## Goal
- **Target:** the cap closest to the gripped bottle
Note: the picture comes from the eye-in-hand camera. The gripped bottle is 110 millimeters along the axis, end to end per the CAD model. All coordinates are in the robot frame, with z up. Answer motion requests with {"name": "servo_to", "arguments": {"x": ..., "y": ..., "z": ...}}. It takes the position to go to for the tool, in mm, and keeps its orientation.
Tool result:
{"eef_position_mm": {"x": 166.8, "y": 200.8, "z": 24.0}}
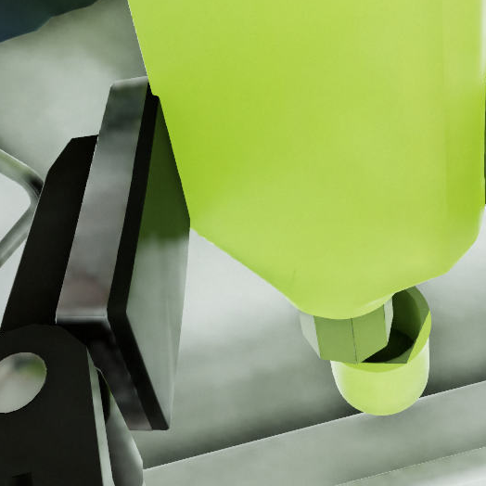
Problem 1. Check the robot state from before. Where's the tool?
{"x": 166.8, "y": 200.8, "z": 24.0}

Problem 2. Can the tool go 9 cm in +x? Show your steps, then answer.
Now at {"x": 166.8, "y": 200.8, "z": 24.0}
Move by {"x": 90.0, "y": 0.0, "z": 0.0}
x: 166.8 + 90.0 = 256.8
y: 200.8 + 0.0 = 200.8
z: 24.0 + 0.0 = 24.0
=> {"name": "servo_to", "arguments": {"x": 256.8, "y": 200.8, "z": 24.0}}
